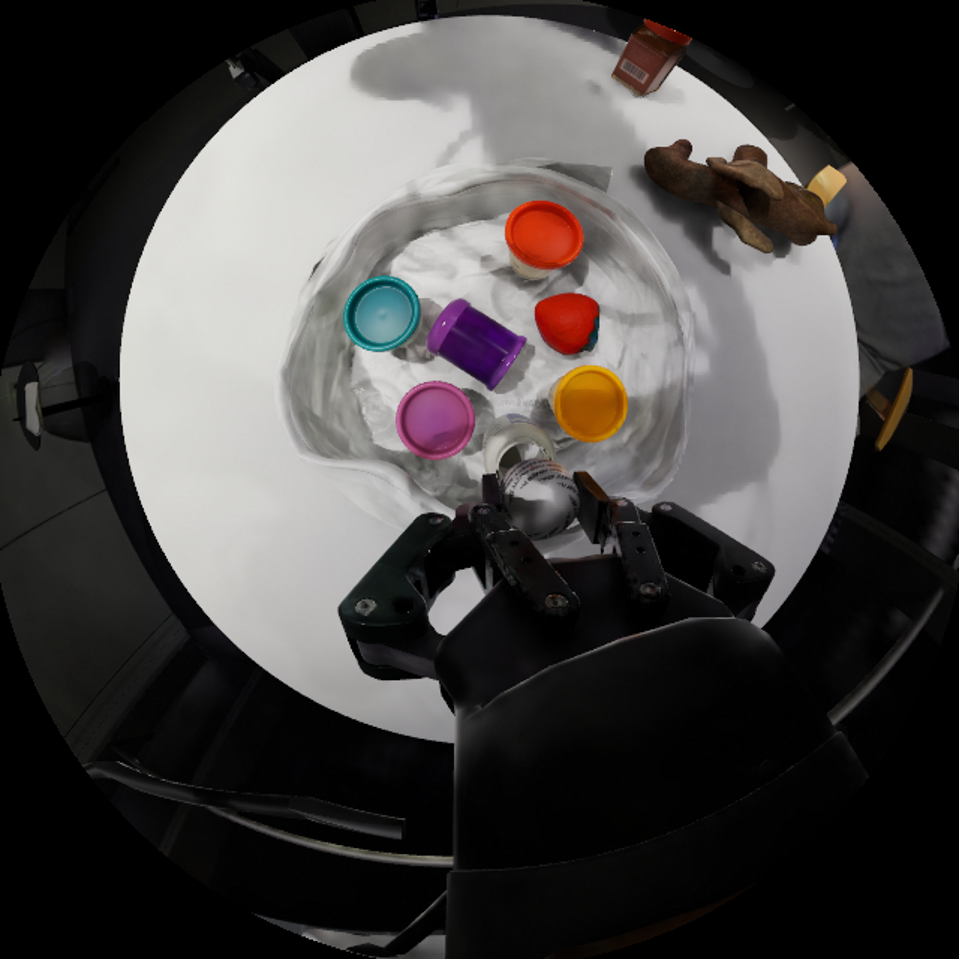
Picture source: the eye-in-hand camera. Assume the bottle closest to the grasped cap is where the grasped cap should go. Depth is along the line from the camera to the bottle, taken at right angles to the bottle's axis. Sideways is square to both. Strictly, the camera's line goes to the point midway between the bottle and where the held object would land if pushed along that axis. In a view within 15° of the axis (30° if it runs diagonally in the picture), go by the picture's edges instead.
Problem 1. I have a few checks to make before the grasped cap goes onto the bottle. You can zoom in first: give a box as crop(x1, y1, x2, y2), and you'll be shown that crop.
crop(450, 390, 610, 550)
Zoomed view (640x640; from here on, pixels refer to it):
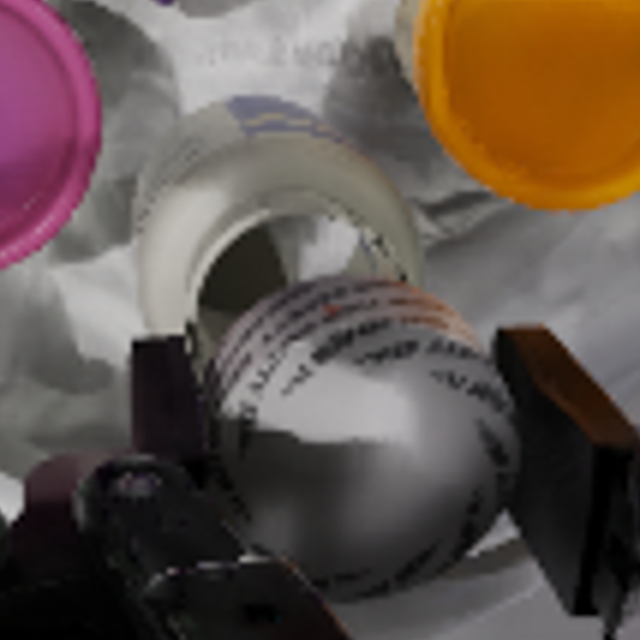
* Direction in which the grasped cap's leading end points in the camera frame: [-0.03, -0.45, 0.89]
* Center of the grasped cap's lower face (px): (339, 402)
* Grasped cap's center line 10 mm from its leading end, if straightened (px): (351, 429)
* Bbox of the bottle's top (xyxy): [184, 204, 412, 427]
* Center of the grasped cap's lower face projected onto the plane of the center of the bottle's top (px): (319, 357)
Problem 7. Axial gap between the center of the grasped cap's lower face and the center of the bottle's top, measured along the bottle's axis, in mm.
Unclear from this far: about 15 to 36 mm. A closer look would help.
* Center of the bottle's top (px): (300, 317)
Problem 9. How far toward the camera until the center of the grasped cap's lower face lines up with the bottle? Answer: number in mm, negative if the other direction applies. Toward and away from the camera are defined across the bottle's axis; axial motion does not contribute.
6.7
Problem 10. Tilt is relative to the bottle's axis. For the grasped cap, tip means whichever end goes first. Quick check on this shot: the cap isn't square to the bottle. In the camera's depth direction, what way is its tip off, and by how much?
Toward the camera, 9.3°
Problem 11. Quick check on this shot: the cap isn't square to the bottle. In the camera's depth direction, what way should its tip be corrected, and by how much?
Away from the camera, 9.3°
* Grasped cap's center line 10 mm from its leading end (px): (353, 441)
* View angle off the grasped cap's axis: 30.8 degrees
